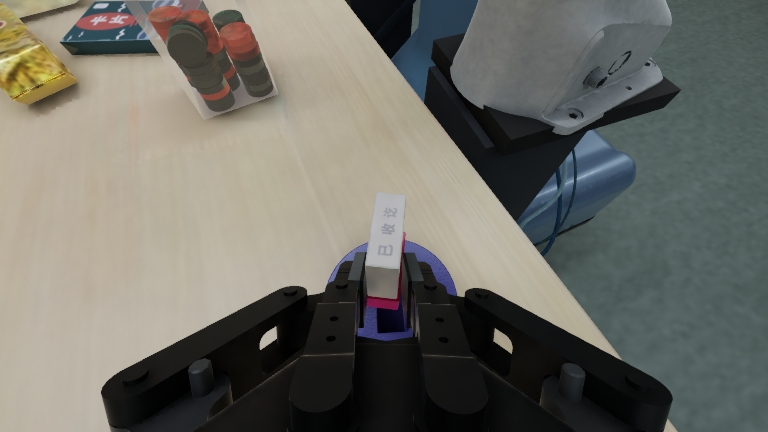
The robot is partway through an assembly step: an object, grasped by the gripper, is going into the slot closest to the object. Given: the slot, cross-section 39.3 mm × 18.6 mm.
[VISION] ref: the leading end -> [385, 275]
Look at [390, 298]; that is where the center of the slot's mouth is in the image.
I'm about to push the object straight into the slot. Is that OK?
Not yet. Swing the object's top 2° away from the camera, pivoting on its leading end. Twist it 10° counterclockwise, as seen from its top. Move the object 4 mm right and 10 mm towards the camera. Then slide it straight in.

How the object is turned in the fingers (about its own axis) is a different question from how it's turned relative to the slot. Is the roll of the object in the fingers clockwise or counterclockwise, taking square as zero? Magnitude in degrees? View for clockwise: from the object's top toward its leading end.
clockwise, 6°

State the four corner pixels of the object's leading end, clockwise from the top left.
[375, 243], [403, 246], [397, 310], [366, 306]

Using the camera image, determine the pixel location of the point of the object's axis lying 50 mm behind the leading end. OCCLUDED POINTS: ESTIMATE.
[386, 242]

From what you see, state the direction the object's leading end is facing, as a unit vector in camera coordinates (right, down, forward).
[0.00, 0.47, 0.89]

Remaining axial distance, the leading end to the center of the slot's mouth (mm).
Can't tell exactly from nearly end-on: about 6 to 26 mm. A side view would help.

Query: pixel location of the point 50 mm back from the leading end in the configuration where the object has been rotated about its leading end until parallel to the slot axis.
[386, 238]

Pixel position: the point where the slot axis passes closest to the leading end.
[391, 292]

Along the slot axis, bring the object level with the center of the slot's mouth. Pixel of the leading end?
[385, 282]
